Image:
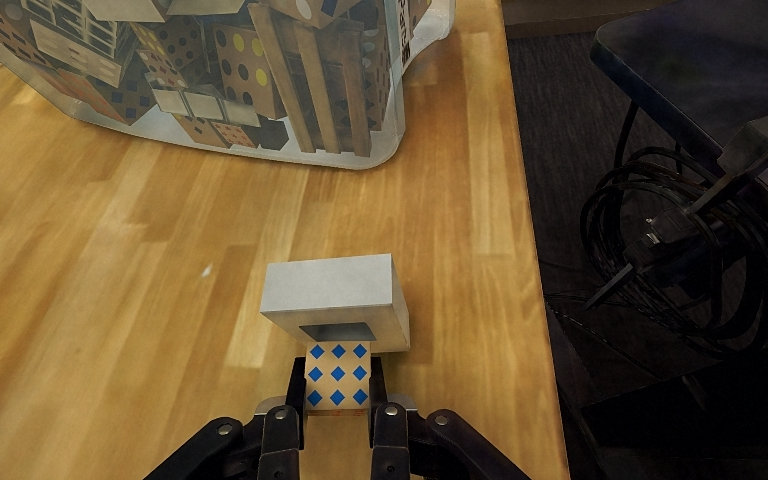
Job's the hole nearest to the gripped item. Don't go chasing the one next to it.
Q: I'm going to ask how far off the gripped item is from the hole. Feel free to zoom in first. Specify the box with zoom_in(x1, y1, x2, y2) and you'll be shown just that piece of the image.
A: zoom_in(250, 260, 400, 410)
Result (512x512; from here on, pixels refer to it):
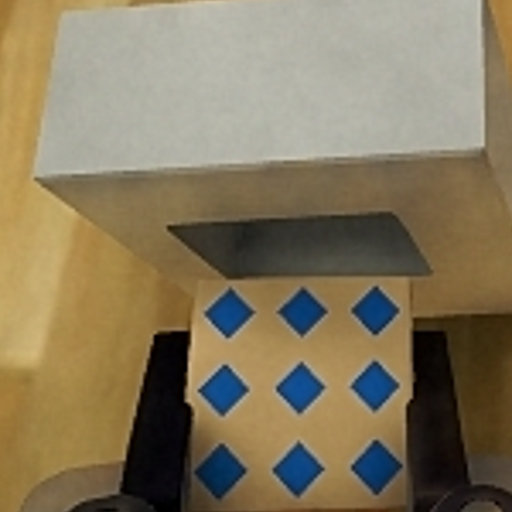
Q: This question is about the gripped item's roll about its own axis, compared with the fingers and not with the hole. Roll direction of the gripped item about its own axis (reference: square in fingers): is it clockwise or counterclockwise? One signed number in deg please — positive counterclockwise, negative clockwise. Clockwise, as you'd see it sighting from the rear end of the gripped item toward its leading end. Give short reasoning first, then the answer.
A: Across its leading end, its midline runs from (204,296) to (406,299)
Square in the fingers, that would run from (205,296) to (406,299)
So it's rolled about 0°
=> 0
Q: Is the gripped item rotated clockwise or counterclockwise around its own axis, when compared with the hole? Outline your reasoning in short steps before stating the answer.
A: Across its leading end, its midline runs from (204,296) to (406,299)
Matched to the hole, that would run from (210,302) to (404,292)
So it's rolled about 14° clockwise
=> clockwise
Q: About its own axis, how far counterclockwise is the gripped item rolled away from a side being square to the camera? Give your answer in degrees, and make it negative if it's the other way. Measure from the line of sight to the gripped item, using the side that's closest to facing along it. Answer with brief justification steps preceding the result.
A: Across its leading end, its midline runs from (204,296) to (406,299)
Square to the camera, that would run from (204,295) to (406,299)
So it's rolled about 1° counterclockwise
=> 1
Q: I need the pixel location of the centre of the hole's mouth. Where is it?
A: (307,251)
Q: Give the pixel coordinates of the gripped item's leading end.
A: (306,297)
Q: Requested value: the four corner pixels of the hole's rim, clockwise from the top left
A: (161,225), (394,211), (436,275), (234,285)
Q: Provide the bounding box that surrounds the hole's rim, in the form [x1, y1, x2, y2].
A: [161, 211, 436, 285]
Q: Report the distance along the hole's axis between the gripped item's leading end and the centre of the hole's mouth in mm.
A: 6.9 mm
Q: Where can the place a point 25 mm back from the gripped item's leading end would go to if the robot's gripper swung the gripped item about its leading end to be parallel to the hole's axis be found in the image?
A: (296,479)
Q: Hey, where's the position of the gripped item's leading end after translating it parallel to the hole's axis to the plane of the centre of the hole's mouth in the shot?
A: (308,252)
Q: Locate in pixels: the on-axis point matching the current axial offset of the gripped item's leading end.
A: (305,297)
